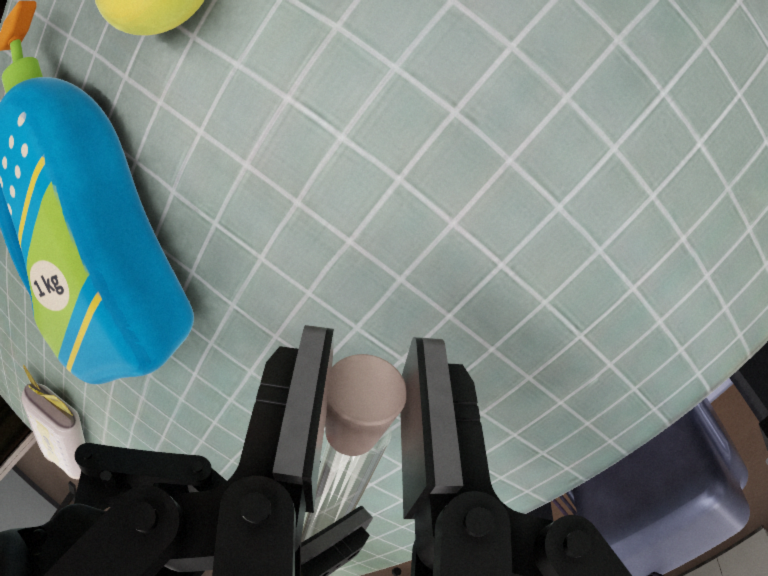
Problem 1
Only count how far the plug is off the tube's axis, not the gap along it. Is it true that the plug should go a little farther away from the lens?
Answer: Yes

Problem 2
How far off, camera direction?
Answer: 7.4 mm too close to the camera.

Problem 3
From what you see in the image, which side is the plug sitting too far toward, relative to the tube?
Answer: The left

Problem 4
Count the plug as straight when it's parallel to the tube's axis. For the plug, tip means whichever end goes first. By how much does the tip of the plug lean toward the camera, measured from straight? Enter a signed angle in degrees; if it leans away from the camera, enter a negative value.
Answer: -14°

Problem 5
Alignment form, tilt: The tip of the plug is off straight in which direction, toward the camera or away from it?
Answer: The tip is off straight by 14° away from the camera.

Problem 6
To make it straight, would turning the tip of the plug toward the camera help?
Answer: Yes
